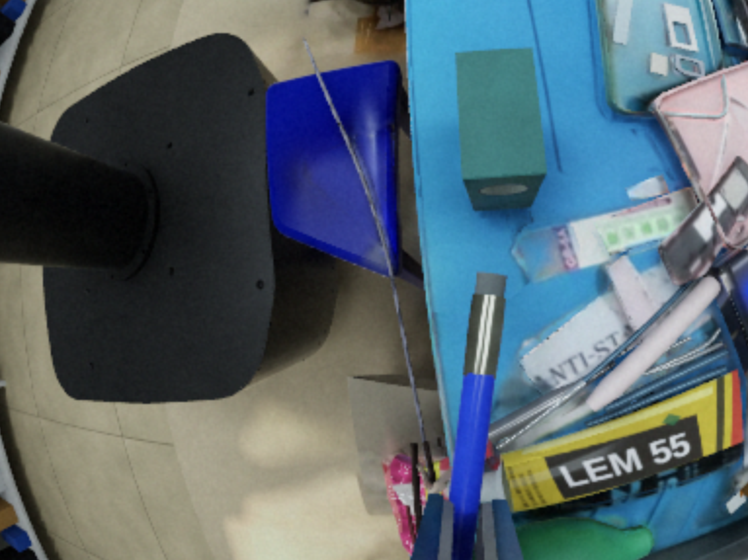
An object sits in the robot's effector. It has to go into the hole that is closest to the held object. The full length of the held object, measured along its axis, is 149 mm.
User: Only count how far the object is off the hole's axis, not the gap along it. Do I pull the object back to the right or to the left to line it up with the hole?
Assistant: right

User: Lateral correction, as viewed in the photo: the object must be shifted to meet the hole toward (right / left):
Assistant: Right

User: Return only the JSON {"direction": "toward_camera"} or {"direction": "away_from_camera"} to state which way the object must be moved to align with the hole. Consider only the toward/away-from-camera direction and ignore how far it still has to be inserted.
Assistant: {"direction": "away_from_camera"}

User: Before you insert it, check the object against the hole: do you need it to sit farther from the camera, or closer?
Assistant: Farther

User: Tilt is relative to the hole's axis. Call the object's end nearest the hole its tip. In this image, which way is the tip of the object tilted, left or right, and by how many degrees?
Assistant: Right, 11 degrees

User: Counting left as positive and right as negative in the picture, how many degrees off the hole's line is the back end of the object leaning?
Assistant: 11°

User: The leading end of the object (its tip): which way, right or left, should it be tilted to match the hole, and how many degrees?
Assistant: Left, 11°

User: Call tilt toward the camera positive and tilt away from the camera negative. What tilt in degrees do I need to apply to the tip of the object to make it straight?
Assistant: +7°
